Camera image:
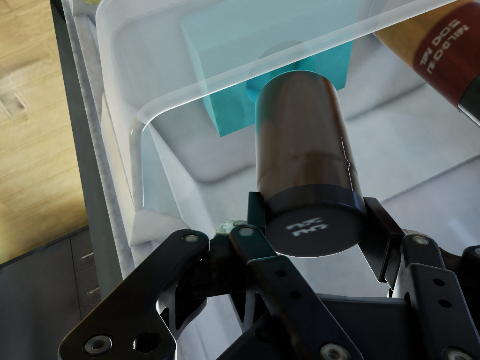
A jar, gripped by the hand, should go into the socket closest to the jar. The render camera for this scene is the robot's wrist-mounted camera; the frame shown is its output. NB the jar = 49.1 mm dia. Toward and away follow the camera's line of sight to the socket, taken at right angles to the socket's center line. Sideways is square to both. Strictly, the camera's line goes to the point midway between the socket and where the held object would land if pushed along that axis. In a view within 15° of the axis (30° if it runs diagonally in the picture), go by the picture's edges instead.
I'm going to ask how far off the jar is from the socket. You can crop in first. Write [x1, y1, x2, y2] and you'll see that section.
[200, 0, 480, 280]
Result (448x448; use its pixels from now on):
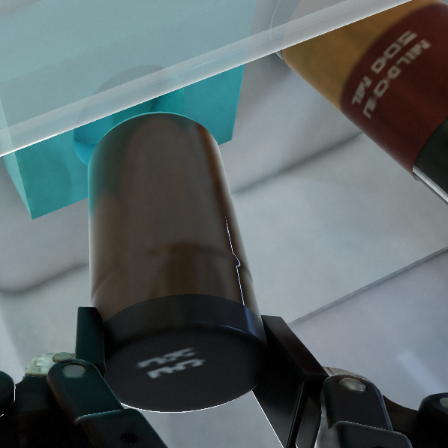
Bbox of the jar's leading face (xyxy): [91, 109, 214, 206]
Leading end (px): (152, 162)
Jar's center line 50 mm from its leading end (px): (165, 261)
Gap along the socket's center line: 25 mm
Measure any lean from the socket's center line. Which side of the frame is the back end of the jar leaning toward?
Left
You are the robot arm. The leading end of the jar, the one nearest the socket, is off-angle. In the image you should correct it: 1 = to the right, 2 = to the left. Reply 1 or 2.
2
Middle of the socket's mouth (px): (129, 122)
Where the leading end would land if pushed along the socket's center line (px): (123, 123)
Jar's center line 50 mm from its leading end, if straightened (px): (222, 257)
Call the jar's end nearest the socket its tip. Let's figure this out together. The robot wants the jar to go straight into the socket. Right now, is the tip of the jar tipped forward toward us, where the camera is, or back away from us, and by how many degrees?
Back away from us, 15.5 degrees.
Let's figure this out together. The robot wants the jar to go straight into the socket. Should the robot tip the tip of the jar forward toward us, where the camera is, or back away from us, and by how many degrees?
Forward toward us, 15.5 degrees.
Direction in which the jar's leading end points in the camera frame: [0.01, -0.78, 0.62]
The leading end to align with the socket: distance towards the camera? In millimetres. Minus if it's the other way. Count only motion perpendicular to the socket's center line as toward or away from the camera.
-2
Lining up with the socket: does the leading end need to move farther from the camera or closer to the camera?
Farther
